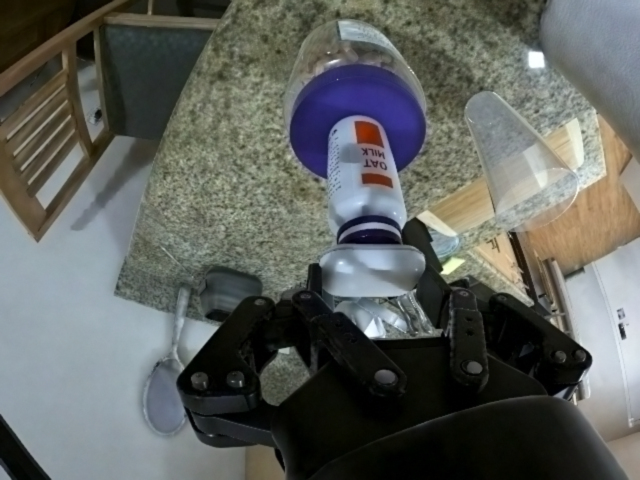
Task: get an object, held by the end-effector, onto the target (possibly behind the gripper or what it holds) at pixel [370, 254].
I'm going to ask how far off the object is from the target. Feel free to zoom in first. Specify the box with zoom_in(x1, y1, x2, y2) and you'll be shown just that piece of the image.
zoom_in(320, 170, 460, 310)
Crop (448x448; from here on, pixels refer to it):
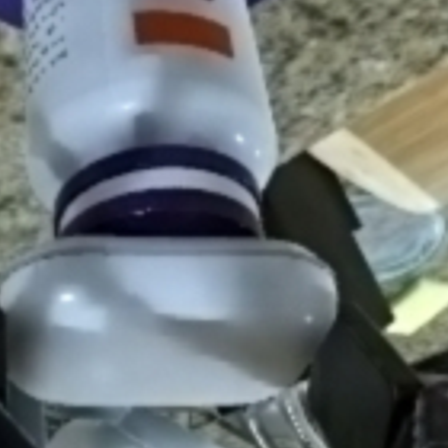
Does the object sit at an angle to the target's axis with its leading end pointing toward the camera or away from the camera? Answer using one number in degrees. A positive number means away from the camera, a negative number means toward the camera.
+1
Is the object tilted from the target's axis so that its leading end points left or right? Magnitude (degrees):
1 degree right
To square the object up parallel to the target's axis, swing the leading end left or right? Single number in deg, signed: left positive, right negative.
+1
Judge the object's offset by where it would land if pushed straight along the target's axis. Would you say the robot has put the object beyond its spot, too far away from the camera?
Yes
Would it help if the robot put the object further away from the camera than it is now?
No
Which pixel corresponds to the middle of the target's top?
(161, 269)
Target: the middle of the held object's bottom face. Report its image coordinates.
(160, 282)
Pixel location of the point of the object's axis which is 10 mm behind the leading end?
(163, 331)
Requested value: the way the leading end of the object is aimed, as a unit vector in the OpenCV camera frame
[0.02, -0.83, 0.55]
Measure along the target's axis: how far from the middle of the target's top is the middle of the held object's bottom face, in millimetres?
1.3 mm
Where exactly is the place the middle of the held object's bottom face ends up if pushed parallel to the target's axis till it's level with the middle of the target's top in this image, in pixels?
(159, 276)
